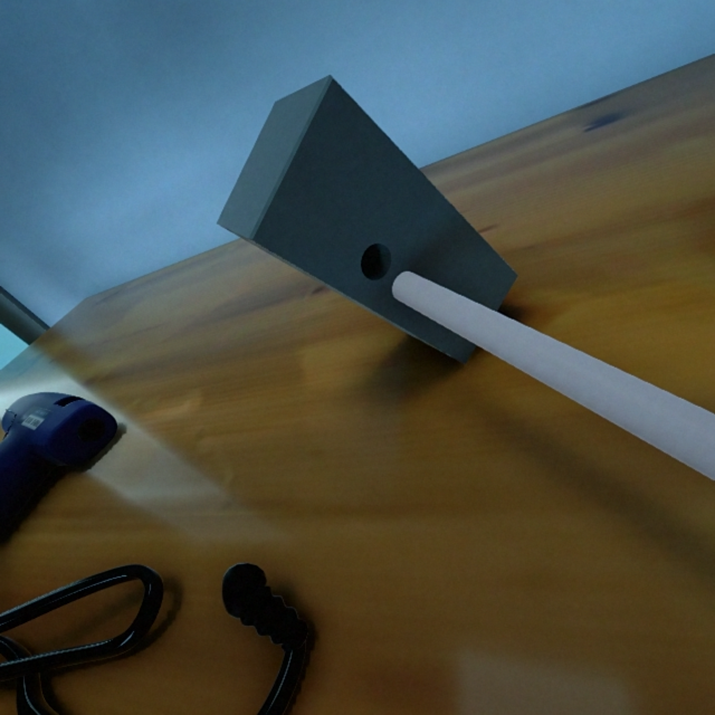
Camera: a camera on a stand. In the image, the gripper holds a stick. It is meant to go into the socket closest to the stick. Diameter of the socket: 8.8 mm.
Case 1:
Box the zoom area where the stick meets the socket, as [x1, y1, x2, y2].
[320, 220, 500, 400]
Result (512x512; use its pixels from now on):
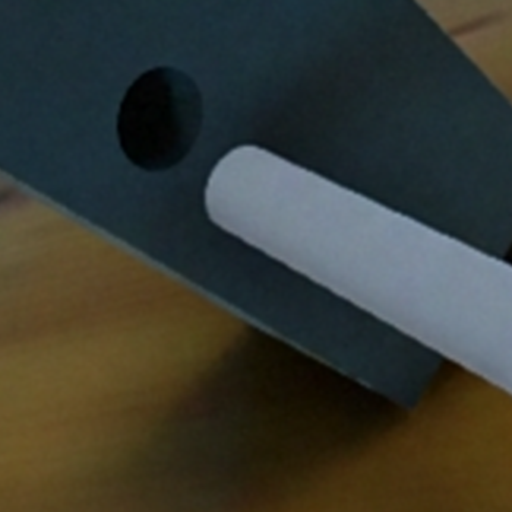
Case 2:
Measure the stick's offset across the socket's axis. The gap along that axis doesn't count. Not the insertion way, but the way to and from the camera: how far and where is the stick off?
6 mm too far from the camera
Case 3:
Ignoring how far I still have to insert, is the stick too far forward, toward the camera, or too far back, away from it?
It's too far back.
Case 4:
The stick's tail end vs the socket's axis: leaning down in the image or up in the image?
down
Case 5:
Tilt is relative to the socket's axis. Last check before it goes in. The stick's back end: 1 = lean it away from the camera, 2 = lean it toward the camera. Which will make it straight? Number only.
2
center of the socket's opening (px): (161, 119)
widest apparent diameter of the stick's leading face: 86 px
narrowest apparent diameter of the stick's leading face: 58 px
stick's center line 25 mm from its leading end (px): (464, 304)
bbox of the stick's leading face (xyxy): [202, 144, 268, 225]
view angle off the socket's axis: 35°
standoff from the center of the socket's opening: 6 mm
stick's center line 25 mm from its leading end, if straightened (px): (461, 270)
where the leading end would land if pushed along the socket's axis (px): (197, 171)
